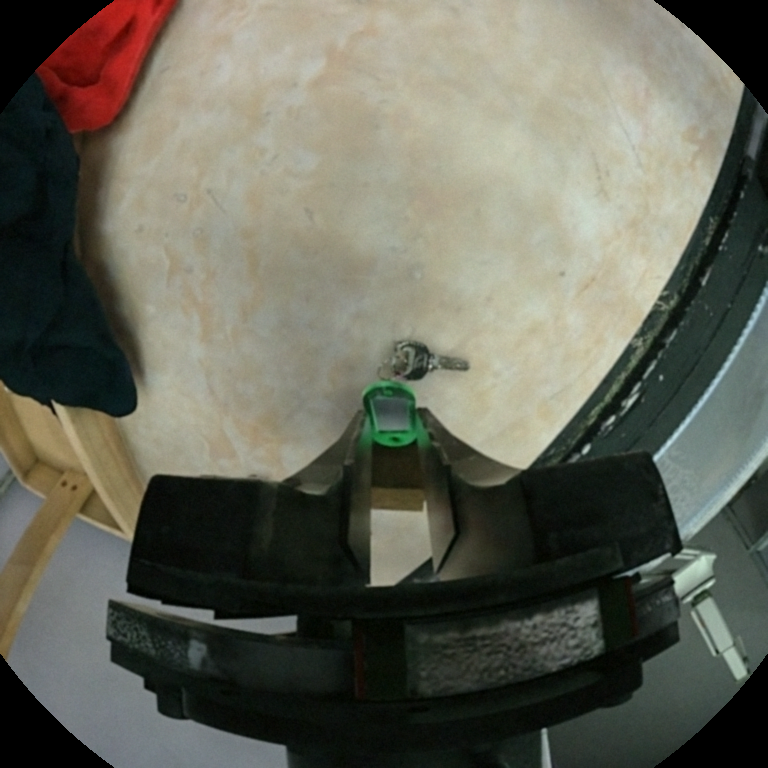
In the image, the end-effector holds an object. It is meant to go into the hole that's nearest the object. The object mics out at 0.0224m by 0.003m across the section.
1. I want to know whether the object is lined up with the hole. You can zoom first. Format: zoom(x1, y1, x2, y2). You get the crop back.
zoom(340, 360, 470, 490)
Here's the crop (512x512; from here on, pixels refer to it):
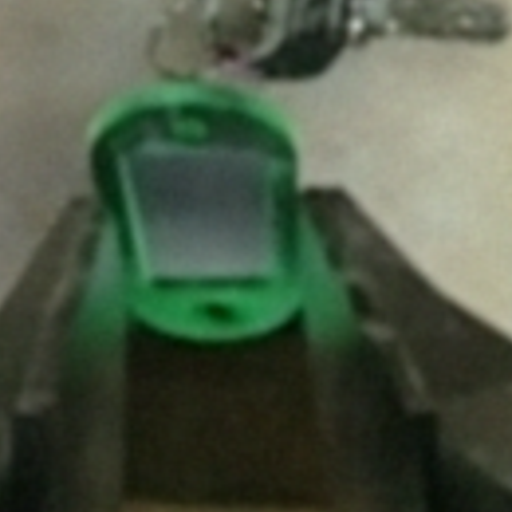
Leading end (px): (218,330)
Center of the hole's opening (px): (216,316)
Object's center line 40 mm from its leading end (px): (192,146)
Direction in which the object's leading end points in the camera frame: [0.10, 0.63, 0.77]
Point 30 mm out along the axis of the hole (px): (206,194)
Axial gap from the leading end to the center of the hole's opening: 11.7 mm
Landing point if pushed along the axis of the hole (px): (221,371)

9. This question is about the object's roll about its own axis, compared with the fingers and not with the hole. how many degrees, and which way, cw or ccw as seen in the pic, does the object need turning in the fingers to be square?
5° ccw

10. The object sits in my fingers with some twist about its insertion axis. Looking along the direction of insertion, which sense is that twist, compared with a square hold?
Clockwise

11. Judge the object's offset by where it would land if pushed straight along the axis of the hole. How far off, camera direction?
8.7 mm too close to the camera.

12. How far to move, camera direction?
8.7 mm away from the camera.

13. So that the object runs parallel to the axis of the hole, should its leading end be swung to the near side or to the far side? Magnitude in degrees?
Near side, 1°

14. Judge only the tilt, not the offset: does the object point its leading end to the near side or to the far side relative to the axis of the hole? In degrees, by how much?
Far side, 1°

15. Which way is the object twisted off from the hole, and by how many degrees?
Counterclockwise, 2°

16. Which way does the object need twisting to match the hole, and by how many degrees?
Clockwise, 2°

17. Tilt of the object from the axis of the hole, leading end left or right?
Right

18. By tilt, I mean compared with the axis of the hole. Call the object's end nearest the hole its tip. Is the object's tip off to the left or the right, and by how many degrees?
The right, 2°
